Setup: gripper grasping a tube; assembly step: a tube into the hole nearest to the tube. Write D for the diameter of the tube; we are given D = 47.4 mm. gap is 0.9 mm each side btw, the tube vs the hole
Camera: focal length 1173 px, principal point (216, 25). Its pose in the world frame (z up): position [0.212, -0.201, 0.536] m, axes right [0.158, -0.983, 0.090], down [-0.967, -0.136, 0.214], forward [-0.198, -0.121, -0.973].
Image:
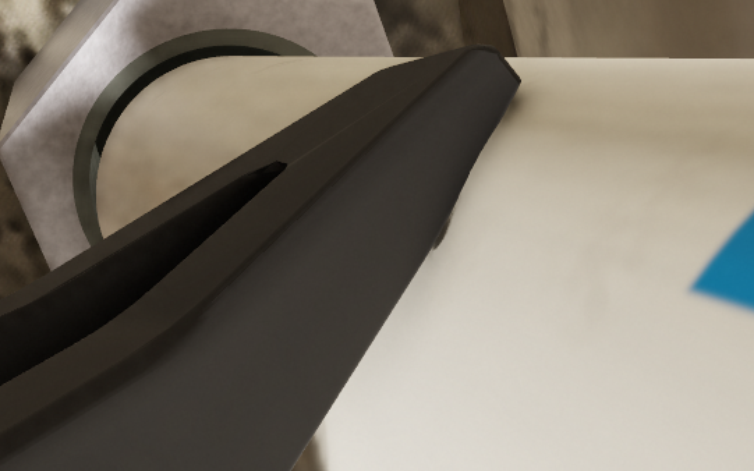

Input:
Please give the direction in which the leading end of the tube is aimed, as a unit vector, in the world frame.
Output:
[-0.25, 0.08, -0.96]
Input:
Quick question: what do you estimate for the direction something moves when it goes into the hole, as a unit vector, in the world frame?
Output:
[0.00, 0.00, -1.00]
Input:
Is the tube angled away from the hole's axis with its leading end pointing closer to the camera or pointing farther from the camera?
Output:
farther
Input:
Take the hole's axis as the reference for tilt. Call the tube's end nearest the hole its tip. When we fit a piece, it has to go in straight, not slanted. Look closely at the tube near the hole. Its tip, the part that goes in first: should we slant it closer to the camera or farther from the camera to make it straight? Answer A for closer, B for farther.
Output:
A
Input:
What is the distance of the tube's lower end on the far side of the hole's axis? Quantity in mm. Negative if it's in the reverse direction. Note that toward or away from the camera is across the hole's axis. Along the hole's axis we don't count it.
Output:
0.2
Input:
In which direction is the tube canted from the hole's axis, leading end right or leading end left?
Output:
left
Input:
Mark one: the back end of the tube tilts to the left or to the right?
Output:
right
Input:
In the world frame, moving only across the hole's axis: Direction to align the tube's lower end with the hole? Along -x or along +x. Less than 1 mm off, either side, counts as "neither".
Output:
neither
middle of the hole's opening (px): (226, 177)
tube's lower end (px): (230, 190)
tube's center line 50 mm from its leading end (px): (311, 232)
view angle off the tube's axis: 14°
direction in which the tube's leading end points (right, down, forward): [-0.20, 0.02, 0.98]
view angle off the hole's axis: 21°
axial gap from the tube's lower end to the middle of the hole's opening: 6.5 mm
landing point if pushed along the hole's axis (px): (226, 178)
